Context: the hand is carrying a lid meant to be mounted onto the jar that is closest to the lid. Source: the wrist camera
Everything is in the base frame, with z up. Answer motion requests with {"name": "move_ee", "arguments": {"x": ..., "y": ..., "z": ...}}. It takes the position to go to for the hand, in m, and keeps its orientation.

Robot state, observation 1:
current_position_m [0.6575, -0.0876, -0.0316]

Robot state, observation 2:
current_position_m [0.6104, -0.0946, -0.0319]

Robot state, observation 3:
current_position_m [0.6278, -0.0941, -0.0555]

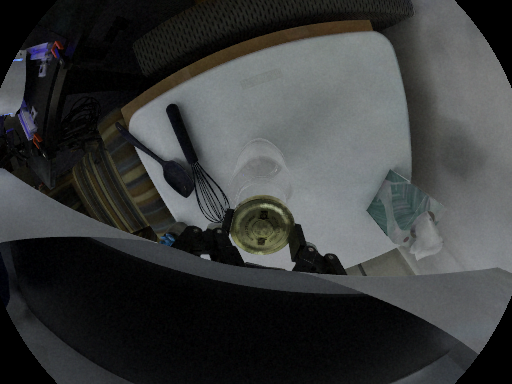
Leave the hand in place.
{"name": "move_ee", "arguments": {"x": 0.6278, "y": -0.0941, "z": -0.0555}}

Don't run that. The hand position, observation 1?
[0.6575, -0.0876, -0.0316]
